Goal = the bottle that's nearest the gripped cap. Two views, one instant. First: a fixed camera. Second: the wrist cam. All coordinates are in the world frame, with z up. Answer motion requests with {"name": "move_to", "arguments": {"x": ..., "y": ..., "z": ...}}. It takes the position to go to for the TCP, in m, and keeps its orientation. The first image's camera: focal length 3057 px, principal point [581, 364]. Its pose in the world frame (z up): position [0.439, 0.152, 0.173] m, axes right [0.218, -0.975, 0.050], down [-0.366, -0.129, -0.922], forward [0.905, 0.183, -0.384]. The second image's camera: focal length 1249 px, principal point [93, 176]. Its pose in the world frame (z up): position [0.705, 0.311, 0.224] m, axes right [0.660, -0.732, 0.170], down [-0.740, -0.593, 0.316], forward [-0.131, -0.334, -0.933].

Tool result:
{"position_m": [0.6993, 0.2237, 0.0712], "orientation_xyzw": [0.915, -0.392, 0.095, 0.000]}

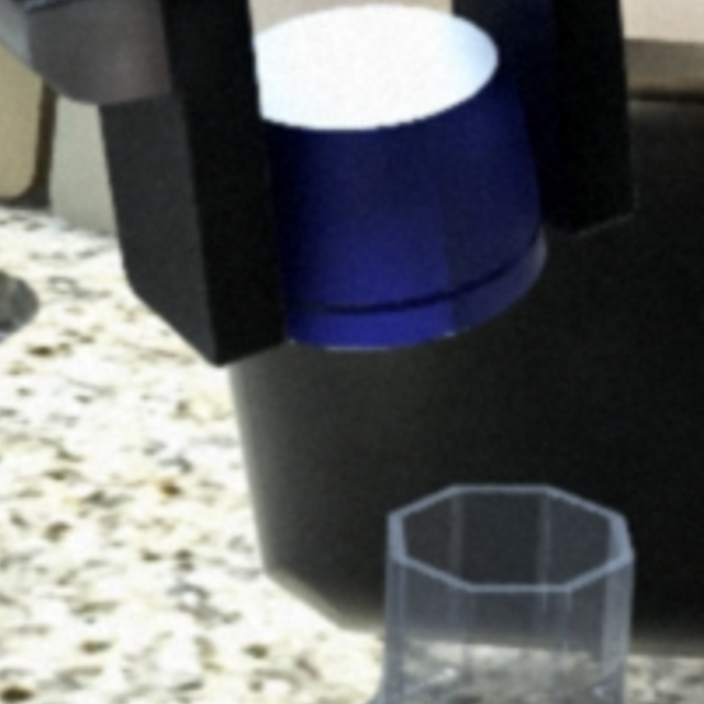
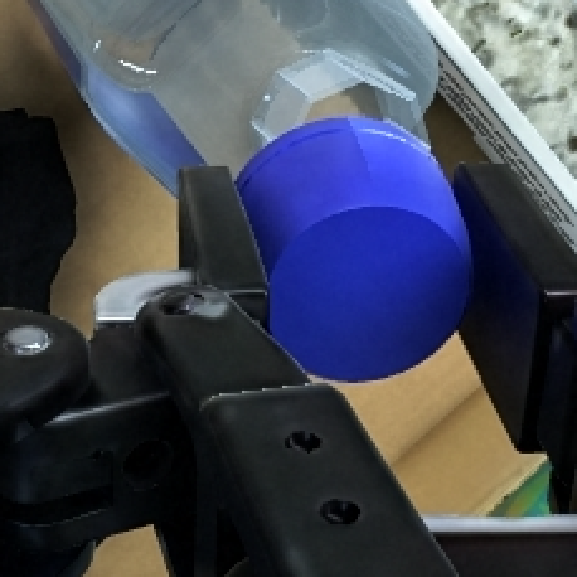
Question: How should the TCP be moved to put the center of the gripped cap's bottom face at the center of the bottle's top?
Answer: {"name": "move_to", "arguments": {"x": 0.7094, "y": 0.2123, "z": 0.0402}}
